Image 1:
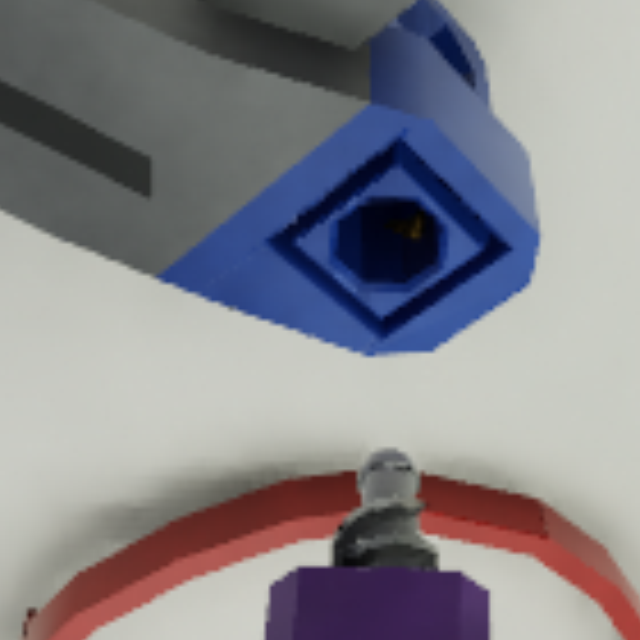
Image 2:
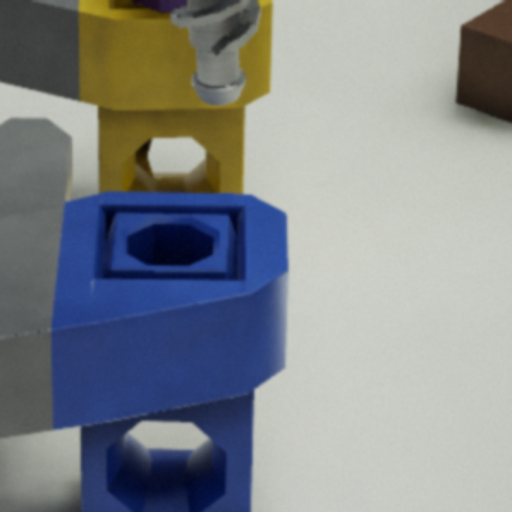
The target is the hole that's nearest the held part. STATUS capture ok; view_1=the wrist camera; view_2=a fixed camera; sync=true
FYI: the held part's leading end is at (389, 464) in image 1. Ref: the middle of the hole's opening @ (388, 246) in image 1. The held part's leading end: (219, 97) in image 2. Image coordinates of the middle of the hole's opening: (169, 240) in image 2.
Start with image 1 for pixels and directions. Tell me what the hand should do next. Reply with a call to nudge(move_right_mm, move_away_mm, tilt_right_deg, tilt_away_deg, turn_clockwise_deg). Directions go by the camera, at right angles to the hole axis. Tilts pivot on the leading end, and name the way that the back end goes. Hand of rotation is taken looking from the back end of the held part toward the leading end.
nudge(1.1, -9.2, 4, 1, 0)
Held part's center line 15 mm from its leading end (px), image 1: (383, 570)
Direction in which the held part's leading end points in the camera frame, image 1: [0.04, -0.79, 0.61]
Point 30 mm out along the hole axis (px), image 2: (171, 40)
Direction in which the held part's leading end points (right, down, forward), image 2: [0.10, 0.81, 0.58]
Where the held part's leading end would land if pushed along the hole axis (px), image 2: (216, 266)
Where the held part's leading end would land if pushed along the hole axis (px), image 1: (381, 308)
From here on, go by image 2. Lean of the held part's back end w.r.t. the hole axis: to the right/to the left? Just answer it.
Left
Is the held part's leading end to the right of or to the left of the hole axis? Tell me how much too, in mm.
6.4 mm right
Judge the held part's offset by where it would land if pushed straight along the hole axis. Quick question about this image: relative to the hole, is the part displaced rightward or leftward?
It's displaced rightward.
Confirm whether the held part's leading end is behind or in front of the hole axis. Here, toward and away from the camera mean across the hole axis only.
In front
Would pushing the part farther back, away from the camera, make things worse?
No
